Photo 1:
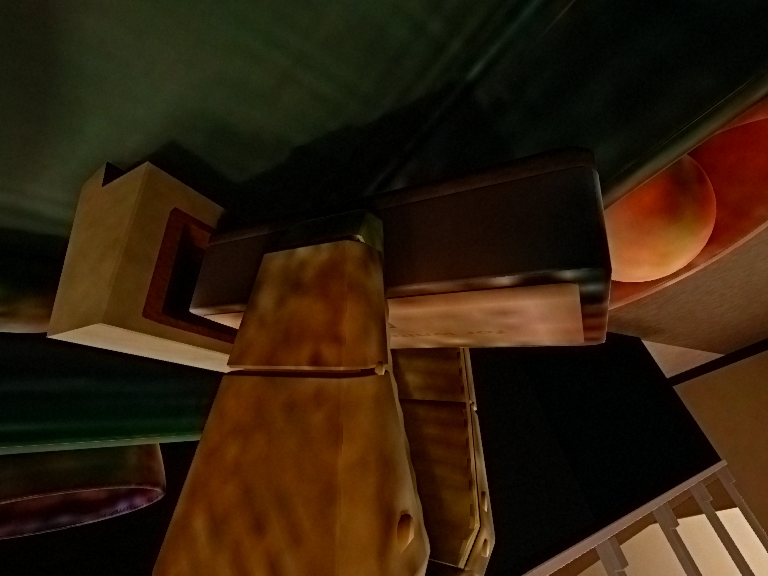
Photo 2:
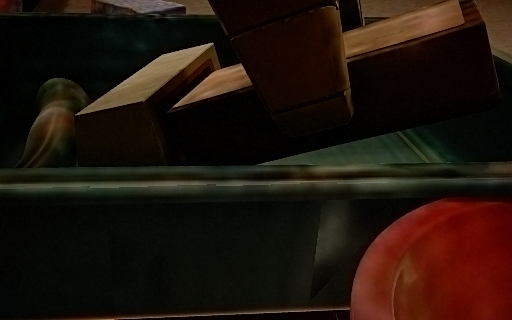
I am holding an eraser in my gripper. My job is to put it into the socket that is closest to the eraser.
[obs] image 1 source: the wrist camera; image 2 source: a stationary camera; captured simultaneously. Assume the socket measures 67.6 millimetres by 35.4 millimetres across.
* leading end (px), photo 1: (260, 299)
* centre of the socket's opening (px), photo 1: (250, 297)
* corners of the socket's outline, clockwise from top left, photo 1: (185, 220), (308, 286), (301, 356), (161, 314)
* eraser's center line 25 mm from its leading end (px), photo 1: (308, 294)
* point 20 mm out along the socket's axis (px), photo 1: (287, 288)
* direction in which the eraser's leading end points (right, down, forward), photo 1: [-0.89, 0.09, 0.45]
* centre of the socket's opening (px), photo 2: (199, 120)
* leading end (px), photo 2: (202, 121)
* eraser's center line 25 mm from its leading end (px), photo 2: (252, 107)
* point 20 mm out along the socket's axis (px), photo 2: (240, 112)
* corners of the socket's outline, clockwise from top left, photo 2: (161, 109), (209, 64), (229, 130), (188, 187)
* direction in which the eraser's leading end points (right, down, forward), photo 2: [-0.91, 0.22, 0.36]
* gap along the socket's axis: 2.4 mm
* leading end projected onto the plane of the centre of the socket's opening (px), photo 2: (197, 122)
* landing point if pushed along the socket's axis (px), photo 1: (256, 300)

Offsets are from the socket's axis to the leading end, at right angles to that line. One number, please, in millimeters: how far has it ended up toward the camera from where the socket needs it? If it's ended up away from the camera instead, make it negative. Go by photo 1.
-2.5 mm

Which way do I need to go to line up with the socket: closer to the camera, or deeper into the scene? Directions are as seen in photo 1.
Closer to the camera.

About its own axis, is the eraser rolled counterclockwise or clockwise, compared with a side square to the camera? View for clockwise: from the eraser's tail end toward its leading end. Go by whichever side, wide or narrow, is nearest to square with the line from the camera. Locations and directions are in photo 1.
clockwise

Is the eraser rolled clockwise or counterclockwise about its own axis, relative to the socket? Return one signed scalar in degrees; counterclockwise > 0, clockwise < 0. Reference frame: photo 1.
0

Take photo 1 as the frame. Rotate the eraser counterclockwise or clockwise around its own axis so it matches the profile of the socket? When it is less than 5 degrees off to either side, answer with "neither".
neither

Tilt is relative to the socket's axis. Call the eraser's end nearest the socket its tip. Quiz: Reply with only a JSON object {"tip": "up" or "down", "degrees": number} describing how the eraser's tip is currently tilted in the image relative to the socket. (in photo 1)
{"tip": "up", "degrees": 5}

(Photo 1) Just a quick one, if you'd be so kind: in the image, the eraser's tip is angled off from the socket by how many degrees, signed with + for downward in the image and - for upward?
-5°

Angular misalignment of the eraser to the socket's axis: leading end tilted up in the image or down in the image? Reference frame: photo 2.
down
